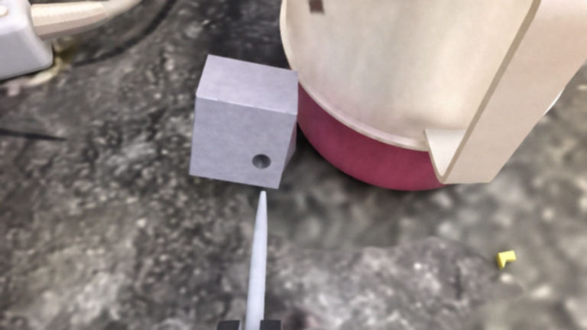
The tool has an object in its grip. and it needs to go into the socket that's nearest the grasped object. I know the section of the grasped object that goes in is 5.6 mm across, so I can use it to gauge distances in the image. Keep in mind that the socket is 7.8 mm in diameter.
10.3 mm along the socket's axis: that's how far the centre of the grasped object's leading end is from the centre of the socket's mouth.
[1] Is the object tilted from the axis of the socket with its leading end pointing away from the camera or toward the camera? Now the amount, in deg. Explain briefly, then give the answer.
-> Leading end at (263, 192)
50 mm back along its center line: (256, 292)
If it were straight, that would be at (254, 289)
The difference has a component of 2.5 px away from the camera
At about 1.63 px/mm, that's 2.5 / 1.63 = 1.5 mm
Its back end leans asin(1.5 / 50) = 2° that way, so its leading end points toward the camera
Answer: 2° toward
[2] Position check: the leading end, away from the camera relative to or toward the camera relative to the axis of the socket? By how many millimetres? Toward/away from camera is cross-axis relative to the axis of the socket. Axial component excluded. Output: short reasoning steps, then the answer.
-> Leading end at (263, 192), socket at (261, 161)
Gap along the axis ≈ 10.3 mm
Pushed straight in, it lands at (264, 177)
Its miss has a component of 15.2 px away from the camera
Scale that way ≈ 1.68 px/mm
Offset = 15.2 / 1.68 = 9.0 mm
Answer: 9.0 mm away
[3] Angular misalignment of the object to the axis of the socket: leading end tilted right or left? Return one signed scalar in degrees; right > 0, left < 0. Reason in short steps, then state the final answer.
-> Leading end at (263, 192)
50 mm back along its center line: (256, 292)
If it were straight, that would be at (254, 289)
The difference has a component of 2.5 px right
At about 2.78 px/mm, that's 2.5 / 2.78 = 0.9 mm
Its back end leans asin(0.9 / 50) = 1° that way, so its leading end points left
Answer: -1
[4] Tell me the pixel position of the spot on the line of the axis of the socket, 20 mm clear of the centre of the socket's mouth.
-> (258, 193)
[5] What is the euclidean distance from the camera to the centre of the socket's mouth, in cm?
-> 21.5 cm
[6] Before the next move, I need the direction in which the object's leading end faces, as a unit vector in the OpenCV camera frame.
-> [0.00, -0.68, 0.73]
